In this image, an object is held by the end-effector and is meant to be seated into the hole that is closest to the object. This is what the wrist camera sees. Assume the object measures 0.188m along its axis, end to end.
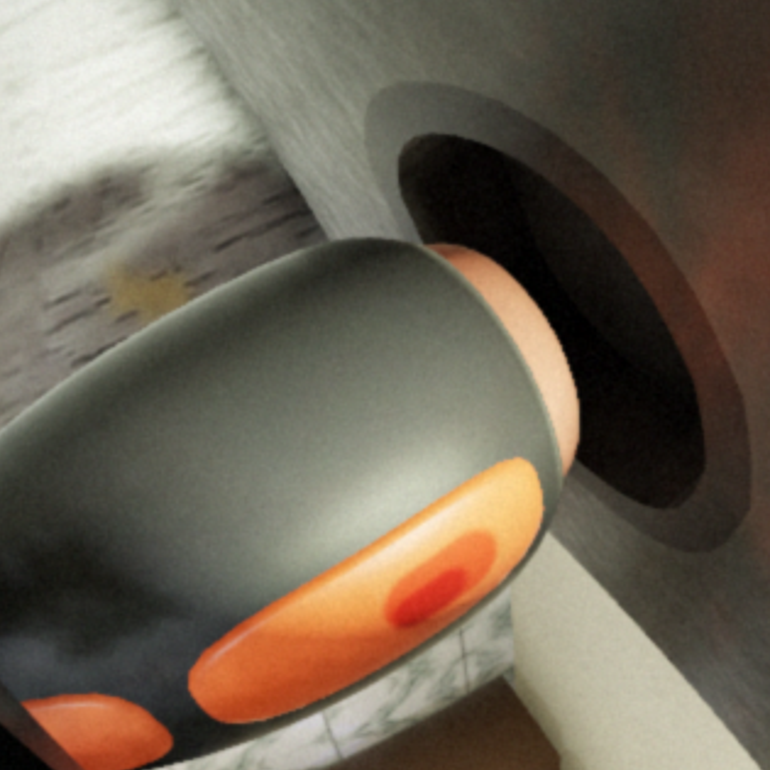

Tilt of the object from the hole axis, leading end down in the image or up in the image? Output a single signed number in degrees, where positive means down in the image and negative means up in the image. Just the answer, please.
6

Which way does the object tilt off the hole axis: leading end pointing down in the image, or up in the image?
down

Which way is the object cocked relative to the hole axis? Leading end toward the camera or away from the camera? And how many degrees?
toward, 1°

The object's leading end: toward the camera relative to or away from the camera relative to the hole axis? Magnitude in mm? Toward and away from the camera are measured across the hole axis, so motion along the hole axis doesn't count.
away, 1 mm
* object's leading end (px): (540, 332)
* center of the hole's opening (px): (540, 327)
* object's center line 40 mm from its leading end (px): (103, 590)
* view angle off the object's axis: 70°
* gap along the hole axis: 0 mm
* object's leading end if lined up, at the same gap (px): (540, 327)
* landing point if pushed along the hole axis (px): (540, 332)
